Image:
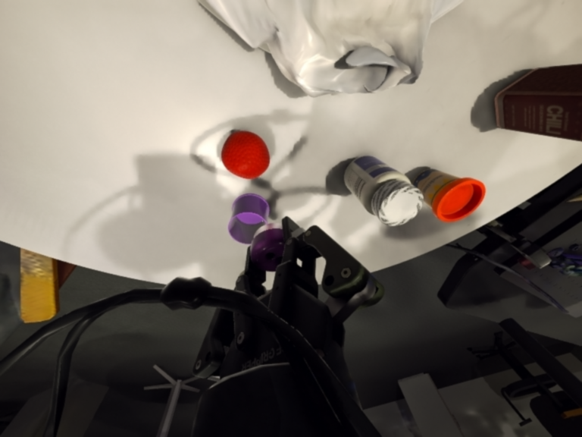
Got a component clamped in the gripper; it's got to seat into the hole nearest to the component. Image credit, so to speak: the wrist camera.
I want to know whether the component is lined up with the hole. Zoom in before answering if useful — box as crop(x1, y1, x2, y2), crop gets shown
crop(190, 160, 330, 300)
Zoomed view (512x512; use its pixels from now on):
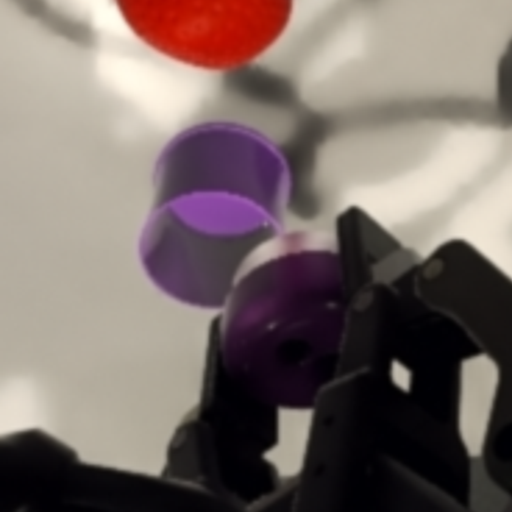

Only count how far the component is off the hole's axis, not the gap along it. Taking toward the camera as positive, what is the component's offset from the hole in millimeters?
3.8 mm

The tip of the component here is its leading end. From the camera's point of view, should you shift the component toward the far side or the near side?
The far side

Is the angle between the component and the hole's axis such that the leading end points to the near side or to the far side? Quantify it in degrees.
near side, 3 deg

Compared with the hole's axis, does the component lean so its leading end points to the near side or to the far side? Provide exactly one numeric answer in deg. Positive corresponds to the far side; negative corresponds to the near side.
-3

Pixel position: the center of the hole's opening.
x=214, y=253

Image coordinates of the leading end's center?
x=305, y=287

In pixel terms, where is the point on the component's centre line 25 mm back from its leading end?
x=313, y=353

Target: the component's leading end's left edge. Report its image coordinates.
x=232, y=288

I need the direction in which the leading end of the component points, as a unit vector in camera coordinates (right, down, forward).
[-0.16, -0.59, 0.79]

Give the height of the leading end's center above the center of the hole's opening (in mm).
19.6 mm

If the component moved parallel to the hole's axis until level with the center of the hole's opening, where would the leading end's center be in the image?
x=303, y=246
